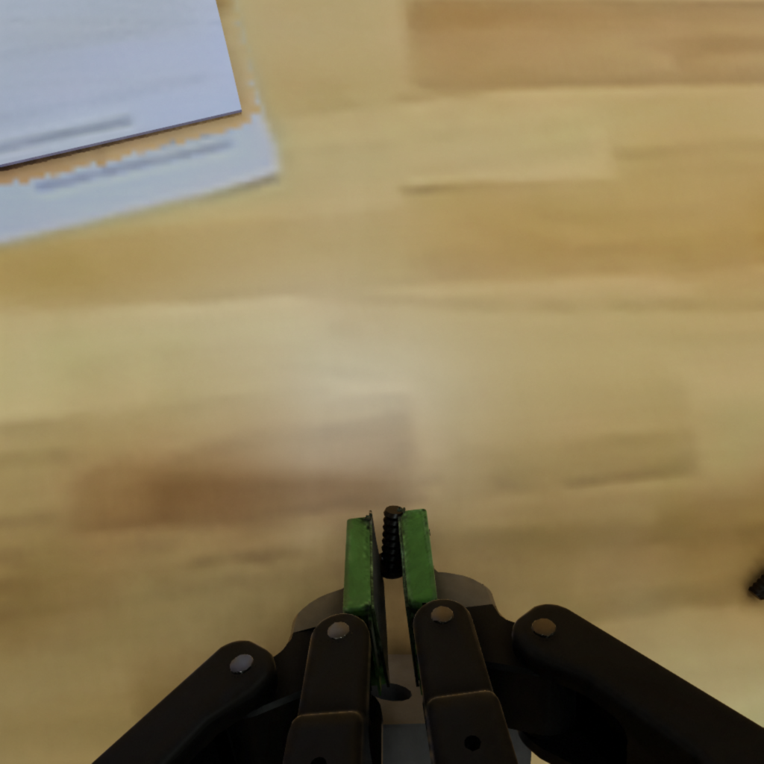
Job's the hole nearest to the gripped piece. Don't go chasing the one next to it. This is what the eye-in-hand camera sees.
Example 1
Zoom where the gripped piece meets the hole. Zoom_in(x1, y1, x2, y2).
zoom_in(270, 390, 630, 750)
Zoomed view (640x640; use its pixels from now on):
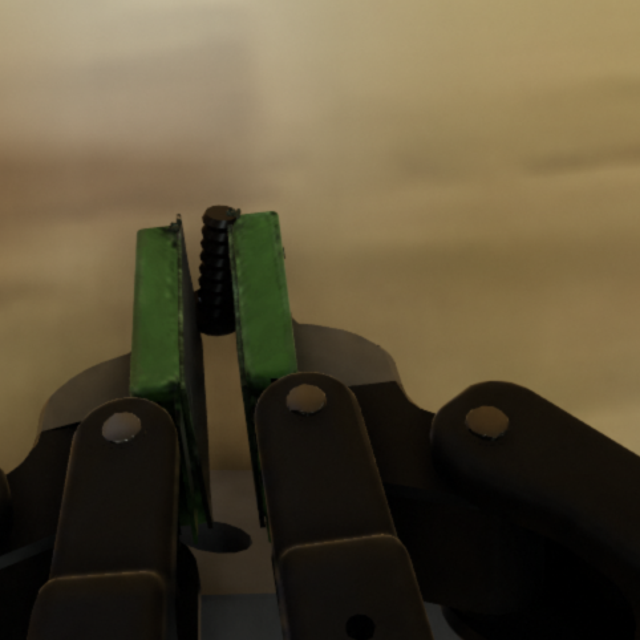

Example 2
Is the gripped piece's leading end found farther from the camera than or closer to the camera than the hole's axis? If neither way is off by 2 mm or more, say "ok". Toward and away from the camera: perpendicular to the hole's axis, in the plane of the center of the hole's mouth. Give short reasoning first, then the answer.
Leading end at (214, 325), hole at (212, 536)
Gap along the axis ≈ 33.6 mm
Pushed straight in, it lands at (190, 553)
Its miss has a component of 20.3 px closer to the camera
Scale that way ≈ 2.58 px/mm
Offset = 20.3 / 2.58 = 7.9 mm
So: closer

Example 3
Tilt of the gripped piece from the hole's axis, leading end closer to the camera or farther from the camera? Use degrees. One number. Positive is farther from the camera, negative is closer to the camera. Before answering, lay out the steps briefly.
If it were straight, the gripped piece would be seen about 80° from end-on
It's seen about 57° from end-on
Its back end leans 80 - 57 = 23° closer to the camera, so its leading end points farther from the camera
So: 23

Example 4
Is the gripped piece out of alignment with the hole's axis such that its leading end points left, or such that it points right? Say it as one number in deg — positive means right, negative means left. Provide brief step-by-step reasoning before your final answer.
Leading end at (214, 325)
10 mm back along its center line: (218, 268)
If it were straight, that would be at (221, 260)
The difference has a component of 2.1 px left
At about 6.4 px/mm, that's 2.1 / 6.4 = 0.3 mm
Its back end leans asin(0.3 / 10) = 2° that way, so its leading end points right
So: 2
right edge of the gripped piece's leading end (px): (244, 328)
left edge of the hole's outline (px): (173, 530)
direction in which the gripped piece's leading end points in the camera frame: [-0.05, 0.97, 0.24]
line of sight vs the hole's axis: 70 deg
